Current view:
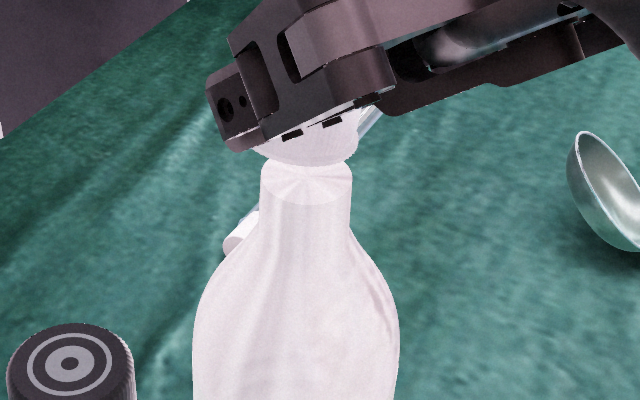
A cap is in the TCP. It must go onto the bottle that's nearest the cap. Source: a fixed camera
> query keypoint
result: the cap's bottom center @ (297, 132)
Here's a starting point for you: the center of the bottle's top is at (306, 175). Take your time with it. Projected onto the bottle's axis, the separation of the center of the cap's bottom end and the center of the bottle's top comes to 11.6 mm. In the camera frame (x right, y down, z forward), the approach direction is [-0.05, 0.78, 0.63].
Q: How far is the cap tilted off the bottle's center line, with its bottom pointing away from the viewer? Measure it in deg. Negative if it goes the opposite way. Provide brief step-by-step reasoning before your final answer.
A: If it were straight, the cap would be seen about 55° from end-on
It's seen about 60° from end-on
Its rear end leans 60 - 55 = 5° away from the viewer, so its bottom points toward the viewer
So: -5

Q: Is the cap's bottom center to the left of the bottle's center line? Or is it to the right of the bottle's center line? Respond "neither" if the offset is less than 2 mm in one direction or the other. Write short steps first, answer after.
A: Bottom at (297, 132), bottle at (306, 175)
Gap along the axis ≈ 11.6 mm
Pushed straight on, it lands at (295, 165)
Its miss has a component of 11.3 px to the left
Scale that way ≈ 3.5 px/mm
Offset = 11.3 / 3.5 = 3.2 mm
So: Left

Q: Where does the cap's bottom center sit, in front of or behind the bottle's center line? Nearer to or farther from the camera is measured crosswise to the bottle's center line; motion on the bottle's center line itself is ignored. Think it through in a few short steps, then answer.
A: Bottom at (297, 132), bottle at (306, 175)
Gap along the axis ≈ 11.6 mm
Pushed straight on, it lands at (295, 165)
Its miss has a component of 8.9 px away from the viewer
Scale that way ≈ 2.13 px/mm
Offset = 8.9 / 2.13 = 4.2 mm
So: Behind

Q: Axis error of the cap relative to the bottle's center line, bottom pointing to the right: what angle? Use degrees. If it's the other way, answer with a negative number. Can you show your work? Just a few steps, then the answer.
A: Bottom at (297, 132)
10 mm back along its center line: (303, 101)
If it were straight, that would be at (298, 102)
The difference has a component of 4.7 px to the right
At about 3.65 px/mm, that's 4.7 / 3.65 = 1.3 mm
Its rear end leans asin(1.3 / 10) = 7° that way, so its bottom points to the left
So: -7
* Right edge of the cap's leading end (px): (357, 142)
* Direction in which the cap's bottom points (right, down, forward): [-0.18, 0.81, 0.56]
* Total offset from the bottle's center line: 5.3 mm
